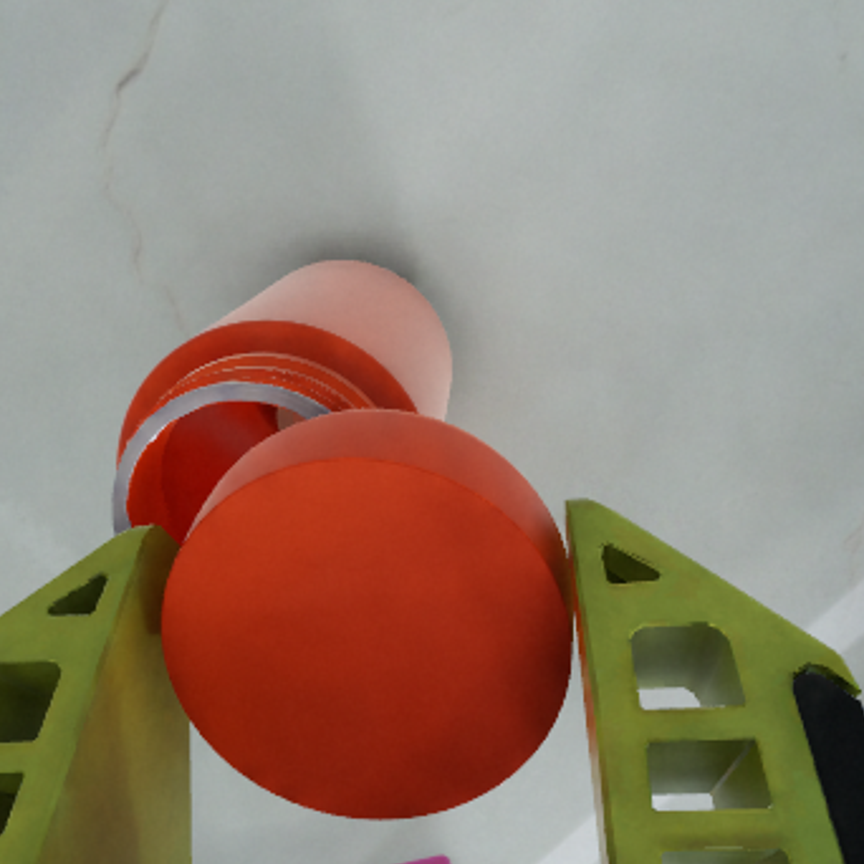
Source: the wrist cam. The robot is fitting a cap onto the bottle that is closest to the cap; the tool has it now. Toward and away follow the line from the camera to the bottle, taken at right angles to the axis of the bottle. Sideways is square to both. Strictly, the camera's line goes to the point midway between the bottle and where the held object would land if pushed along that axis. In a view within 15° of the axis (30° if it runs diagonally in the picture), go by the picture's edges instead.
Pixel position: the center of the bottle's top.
(248, 521)
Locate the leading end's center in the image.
(380, 579)
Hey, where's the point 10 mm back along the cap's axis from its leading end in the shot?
(371, 616)
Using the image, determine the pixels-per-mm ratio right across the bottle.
6.9
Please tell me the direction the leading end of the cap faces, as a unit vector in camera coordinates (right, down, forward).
[0.10, -0.33, 0.94]
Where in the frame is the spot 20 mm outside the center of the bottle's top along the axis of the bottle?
(212, 578)
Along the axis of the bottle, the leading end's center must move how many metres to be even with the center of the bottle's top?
0.0083 m
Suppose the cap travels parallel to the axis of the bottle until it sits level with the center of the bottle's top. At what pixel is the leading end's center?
(386, 556)
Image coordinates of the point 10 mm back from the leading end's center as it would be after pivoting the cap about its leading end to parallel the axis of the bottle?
(372, 612)
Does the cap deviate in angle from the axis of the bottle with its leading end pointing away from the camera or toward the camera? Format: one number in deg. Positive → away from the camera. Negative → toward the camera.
-4
